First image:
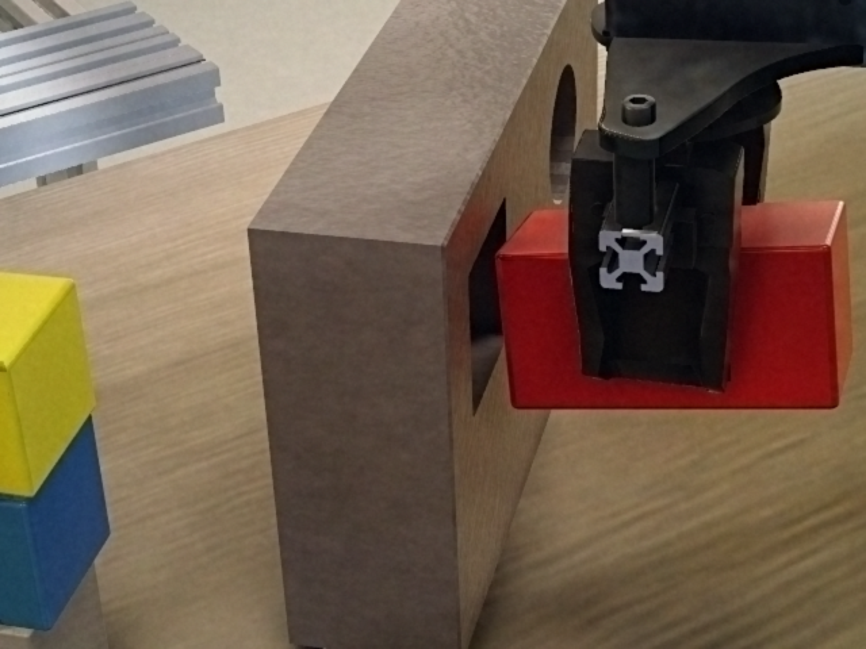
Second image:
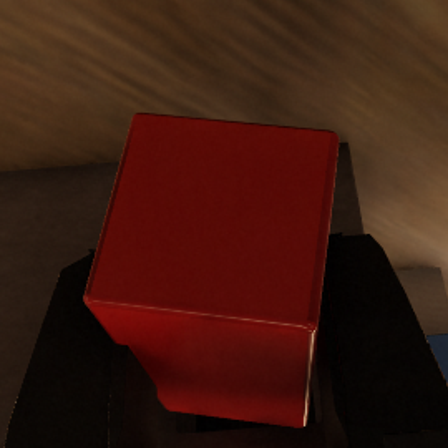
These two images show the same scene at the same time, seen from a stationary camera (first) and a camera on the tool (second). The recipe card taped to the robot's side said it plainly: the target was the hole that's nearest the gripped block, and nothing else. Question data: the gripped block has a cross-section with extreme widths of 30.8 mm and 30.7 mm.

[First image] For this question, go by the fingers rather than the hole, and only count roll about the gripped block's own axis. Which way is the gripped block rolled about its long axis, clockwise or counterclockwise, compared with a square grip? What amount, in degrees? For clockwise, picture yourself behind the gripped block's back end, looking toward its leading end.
Clockwise, 12°
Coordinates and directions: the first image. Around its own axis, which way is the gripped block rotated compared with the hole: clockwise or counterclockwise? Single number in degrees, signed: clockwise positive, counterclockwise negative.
+12
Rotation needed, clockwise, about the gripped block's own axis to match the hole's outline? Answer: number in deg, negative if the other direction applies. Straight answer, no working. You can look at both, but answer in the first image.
-12
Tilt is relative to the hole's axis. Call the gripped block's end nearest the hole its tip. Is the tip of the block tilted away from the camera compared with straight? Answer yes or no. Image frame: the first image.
yes
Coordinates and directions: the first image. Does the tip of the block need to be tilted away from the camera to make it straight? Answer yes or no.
no
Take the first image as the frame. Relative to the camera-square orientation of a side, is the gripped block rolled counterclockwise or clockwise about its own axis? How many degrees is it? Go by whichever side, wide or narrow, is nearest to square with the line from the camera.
Counterclockwise, 18°
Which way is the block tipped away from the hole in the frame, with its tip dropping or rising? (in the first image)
dropping
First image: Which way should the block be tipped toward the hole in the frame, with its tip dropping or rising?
rising
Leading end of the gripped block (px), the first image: (519, 307)
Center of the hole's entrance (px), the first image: (489, 305)
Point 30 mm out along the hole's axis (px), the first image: (643, 320)
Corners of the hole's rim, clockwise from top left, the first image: (505, 194), (508, 332), (473, 420), (468, 275)
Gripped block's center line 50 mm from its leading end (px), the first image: (780, 303)
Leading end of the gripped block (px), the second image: (245, 351)
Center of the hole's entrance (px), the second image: (245, 361)
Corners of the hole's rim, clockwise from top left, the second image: (176, 306), (308, 295), (323, 422), (176, 434)
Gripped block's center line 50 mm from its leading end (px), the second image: (223, 248)
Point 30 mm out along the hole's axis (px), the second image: (233, 294)
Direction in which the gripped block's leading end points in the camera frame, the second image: [0.03, 0.39, 0.92]
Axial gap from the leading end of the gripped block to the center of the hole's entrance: 6.0 mm
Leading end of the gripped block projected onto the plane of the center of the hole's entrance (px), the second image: (247, 363)
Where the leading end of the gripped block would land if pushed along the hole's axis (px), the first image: (489, 304)
